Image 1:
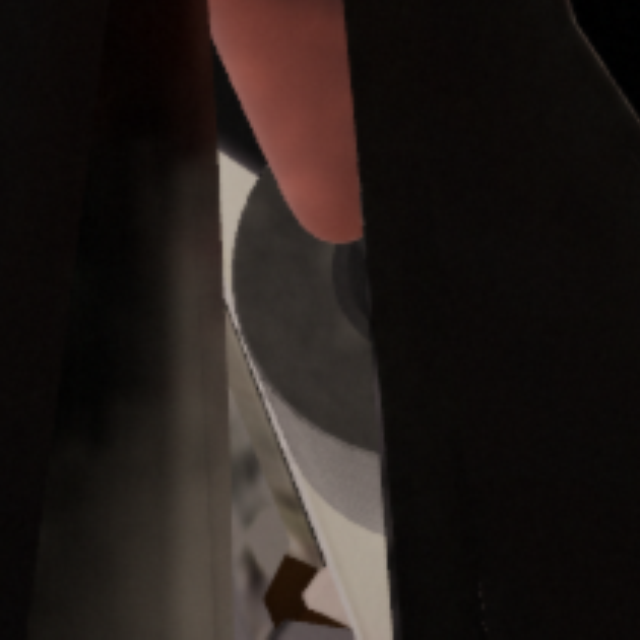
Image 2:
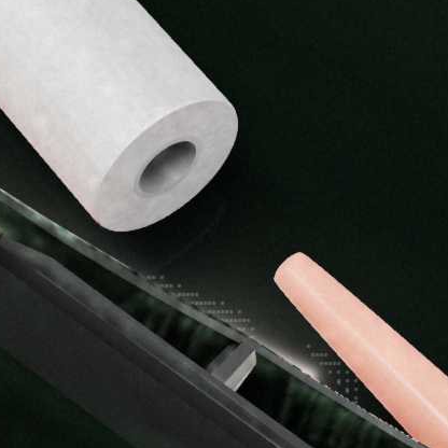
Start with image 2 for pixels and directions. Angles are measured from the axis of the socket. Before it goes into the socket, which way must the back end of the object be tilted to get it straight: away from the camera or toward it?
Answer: The back end must be tilted 4° toward the camera.

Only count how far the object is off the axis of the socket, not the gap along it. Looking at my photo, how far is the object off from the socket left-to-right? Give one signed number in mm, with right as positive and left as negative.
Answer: +3.9 mm

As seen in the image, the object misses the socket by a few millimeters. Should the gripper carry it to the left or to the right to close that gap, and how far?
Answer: To the left, 3.9 mm

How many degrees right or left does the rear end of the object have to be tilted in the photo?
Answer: 3° left.

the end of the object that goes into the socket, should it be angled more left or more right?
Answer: right

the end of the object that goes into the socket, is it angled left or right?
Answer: left

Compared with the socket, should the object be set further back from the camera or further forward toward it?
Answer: Further back
